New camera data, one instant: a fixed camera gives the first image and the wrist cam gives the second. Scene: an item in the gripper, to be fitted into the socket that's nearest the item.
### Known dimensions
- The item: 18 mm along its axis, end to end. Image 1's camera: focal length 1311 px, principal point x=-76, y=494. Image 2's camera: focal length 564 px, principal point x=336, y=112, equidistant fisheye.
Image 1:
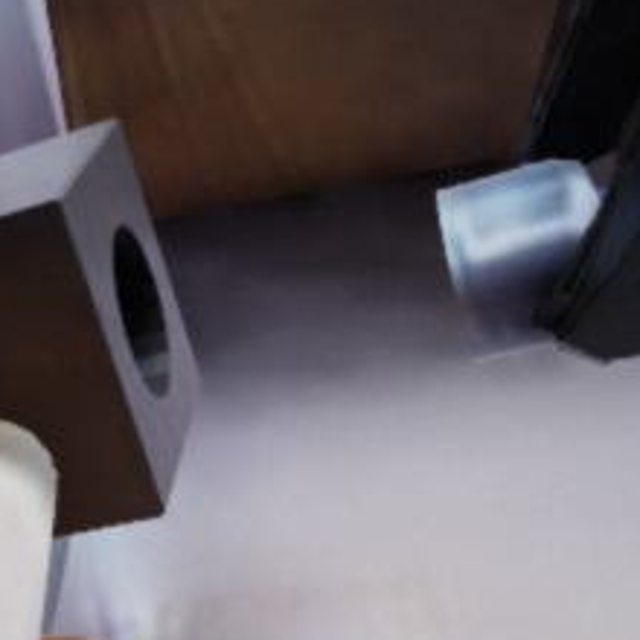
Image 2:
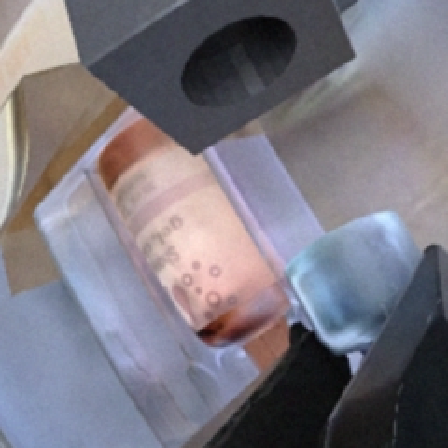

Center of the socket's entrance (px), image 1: x=142, y=311
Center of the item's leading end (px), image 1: x=454, y=277
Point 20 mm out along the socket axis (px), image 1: x=333, y=260
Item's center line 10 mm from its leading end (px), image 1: x=565, y=248
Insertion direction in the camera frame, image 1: [-0.89, 0.20, 0.41]
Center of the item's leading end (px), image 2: x=341, y=246
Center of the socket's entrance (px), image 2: x=239, y=64
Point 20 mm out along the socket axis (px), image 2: x=298, y=171
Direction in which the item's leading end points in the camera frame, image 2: [-0.46, -0.75, 0.48]
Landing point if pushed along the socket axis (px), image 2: x=249, y=79
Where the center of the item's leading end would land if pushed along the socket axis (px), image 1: x=155, y=352
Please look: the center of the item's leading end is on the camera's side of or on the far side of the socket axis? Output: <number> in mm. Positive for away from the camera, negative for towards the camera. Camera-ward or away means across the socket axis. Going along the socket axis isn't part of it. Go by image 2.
4.7
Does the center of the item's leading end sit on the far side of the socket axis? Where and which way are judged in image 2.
Yes
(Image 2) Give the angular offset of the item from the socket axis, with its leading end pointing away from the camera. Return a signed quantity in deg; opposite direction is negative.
1
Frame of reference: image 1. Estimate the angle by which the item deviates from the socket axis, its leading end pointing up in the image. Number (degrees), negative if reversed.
0
